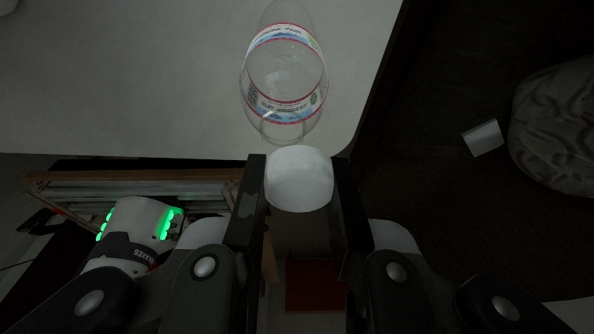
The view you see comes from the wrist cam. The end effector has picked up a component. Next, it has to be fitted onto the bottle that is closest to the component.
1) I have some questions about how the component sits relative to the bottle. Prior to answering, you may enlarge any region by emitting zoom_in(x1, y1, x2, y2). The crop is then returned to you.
zoom_in(230, 40, 400, 210)
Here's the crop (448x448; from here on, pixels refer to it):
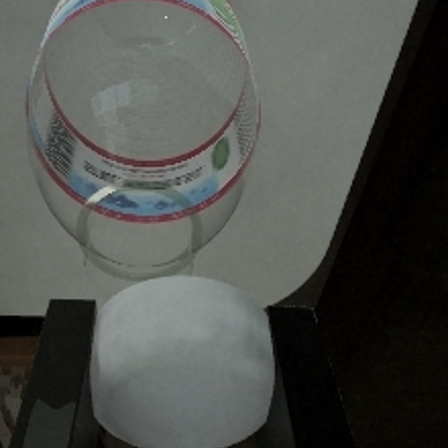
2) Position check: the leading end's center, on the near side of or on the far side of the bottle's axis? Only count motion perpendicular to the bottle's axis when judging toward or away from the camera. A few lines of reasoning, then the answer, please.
Leading end at (181, 343), bottle at (138, 268)
Gap along the axis ≈ 29.9 mm
Pushed straight on, it lands at (177, 224)
Its miss has a component of 44.1 px to the near side
Scale that way ≈ 3.88 px/mm
Offset = 44.1 / 3.88 = 11.4 mm
=> near side
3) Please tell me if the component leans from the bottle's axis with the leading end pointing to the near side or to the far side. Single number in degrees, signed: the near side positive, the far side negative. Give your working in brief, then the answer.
Leading end at (181, 343)
10 mm back along its center line: (181, 395)
If it were straight, that would be at (183, 397)
The difference has a component of 2.2 px to the near side
At about 3.95 px/mm, that's 2.2 / 3.95 = 0.6 mm
Its tail end leans asin(0.6 / 10) = 3° that way, so its leading end points to the far side
=> -3
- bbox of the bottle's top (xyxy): [84, 224, 192, 305]
